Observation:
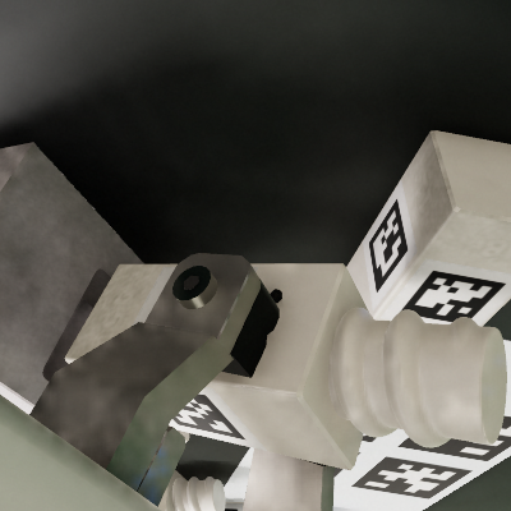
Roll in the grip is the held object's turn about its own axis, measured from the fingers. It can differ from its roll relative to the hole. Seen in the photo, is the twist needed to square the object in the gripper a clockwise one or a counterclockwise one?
It's a counterclockwise twist.

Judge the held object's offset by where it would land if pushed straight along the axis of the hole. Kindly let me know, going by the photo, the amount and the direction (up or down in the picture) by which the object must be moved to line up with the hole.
Down, 2.7 mm

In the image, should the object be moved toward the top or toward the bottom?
Bottom

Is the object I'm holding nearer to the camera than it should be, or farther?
It's nearer than it should be.

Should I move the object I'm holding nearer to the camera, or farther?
I should move it farther.

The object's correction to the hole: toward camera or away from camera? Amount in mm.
Away from camera, 2.1 mm.

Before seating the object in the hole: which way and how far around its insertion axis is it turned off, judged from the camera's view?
clockwise 4°

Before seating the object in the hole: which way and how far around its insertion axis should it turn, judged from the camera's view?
counterclockwise 4°
